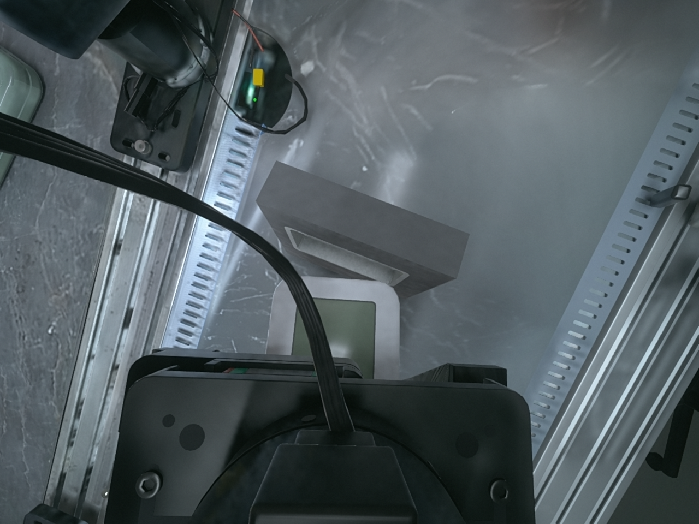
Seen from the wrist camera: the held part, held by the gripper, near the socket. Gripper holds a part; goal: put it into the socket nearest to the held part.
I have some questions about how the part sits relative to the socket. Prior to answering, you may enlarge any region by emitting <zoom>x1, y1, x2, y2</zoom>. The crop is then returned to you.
<zoom>260, 180, 460, 380</zoom>
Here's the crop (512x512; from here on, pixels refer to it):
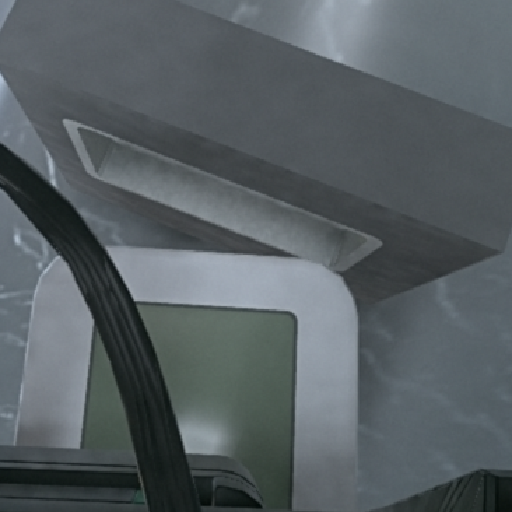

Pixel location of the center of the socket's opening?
[217, 204]

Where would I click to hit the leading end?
[199, 268]

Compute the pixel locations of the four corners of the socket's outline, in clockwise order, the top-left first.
[74, 123], [370, 238], [331, 268], [97, 177]

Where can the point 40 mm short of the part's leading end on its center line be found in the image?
[188, 428]

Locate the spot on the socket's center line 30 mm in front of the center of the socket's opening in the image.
[175, 309]

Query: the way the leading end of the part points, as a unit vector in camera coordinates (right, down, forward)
[0.05, -0.96, 0.29]

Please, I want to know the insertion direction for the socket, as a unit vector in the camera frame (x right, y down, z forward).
[0.36, -0.90, 0.24]

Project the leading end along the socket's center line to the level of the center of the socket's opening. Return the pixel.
[223, 206]

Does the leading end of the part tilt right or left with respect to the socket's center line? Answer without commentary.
Left

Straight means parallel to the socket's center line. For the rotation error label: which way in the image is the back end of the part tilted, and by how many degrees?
Right, 17°

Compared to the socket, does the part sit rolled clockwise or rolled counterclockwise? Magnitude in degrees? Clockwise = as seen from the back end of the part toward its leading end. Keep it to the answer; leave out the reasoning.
0 degrees

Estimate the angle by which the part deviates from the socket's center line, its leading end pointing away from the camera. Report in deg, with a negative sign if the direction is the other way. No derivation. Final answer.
+4

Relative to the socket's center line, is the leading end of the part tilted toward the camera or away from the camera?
Away

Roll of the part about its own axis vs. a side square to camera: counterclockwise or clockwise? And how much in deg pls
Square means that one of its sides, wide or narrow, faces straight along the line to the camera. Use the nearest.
Clockwise, 1 degree
